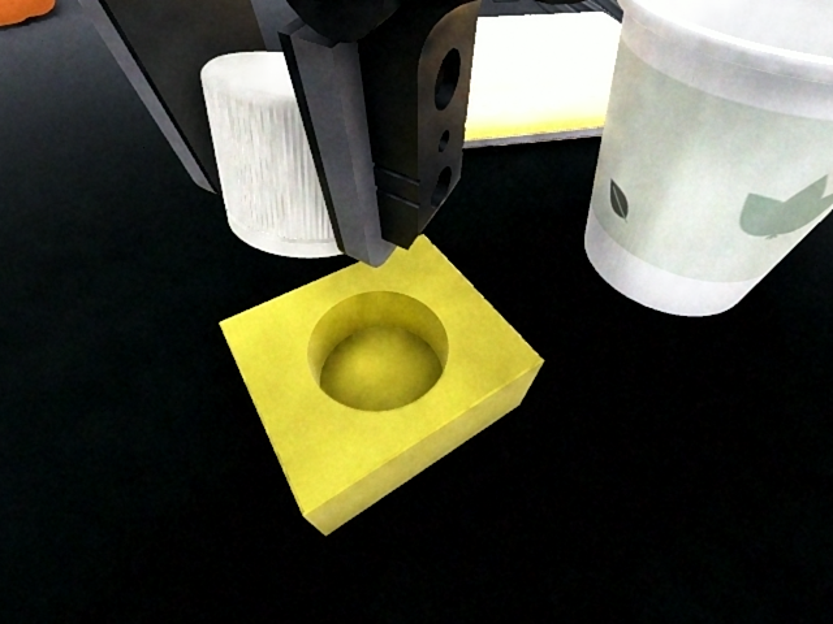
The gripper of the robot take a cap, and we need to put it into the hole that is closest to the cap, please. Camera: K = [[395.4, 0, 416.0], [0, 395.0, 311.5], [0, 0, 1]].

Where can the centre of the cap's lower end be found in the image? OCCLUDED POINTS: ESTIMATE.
(307, 216)
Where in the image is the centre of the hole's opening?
(378, 344)
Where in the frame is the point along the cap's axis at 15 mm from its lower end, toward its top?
(304, 139)
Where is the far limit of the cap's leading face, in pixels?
(302, 183)
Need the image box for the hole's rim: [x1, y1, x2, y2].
[307, 291, 448, 411]
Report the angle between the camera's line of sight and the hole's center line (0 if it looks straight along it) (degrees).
32°
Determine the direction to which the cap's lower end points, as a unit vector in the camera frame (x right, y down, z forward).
[-0.15, 0.73, 0.66]
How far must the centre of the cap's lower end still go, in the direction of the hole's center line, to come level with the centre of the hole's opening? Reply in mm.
22 mm
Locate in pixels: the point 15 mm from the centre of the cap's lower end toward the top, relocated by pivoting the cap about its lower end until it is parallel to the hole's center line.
(290, 146)
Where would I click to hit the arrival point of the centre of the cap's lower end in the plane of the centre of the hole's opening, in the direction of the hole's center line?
(325, 288)
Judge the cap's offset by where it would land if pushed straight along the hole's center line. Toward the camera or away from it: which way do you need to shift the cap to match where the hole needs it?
Toward
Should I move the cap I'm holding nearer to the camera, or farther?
I should move it nearer.
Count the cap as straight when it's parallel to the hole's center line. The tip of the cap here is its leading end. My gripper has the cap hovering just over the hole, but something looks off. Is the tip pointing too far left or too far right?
Too far left.
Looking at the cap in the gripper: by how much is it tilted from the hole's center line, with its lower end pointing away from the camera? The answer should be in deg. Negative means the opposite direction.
-9
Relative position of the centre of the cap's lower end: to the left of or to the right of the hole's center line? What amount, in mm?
Left, 9 mm
